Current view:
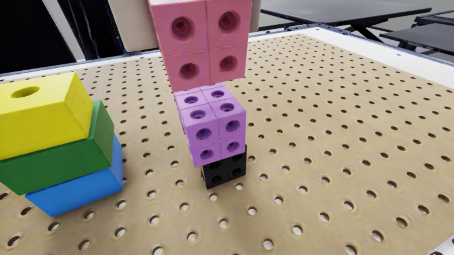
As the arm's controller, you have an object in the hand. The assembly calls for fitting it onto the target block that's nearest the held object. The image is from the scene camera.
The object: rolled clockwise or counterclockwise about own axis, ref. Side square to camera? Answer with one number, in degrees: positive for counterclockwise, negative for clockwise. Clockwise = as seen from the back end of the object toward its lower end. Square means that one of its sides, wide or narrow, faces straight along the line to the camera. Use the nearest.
11

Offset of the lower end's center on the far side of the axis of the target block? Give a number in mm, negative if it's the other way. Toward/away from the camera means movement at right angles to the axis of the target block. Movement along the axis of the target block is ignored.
-3

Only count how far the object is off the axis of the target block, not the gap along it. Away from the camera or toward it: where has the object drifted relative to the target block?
Toward it

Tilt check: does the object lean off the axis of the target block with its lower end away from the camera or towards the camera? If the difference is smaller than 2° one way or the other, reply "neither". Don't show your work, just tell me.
Away

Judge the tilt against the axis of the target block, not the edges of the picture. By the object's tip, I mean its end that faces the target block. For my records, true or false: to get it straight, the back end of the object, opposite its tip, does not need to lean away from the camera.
False
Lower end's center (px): (196, 57)
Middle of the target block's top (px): (204, 96)
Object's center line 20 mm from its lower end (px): (192, 24)
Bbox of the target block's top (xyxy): [170, 75, 247, 127]
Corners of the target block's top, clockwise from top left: (170, 85), (217, 75), (247, 111), (185, 127)
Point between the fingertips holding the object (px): (193, 30)
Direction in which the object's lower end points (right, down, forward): [-0.02, 0.65, 0.76]
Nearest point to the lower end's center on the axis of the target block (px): (199, 55)
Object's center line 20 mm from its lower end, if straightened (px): (191, 22)
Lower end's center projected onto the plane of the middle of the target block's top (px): (201, 98)
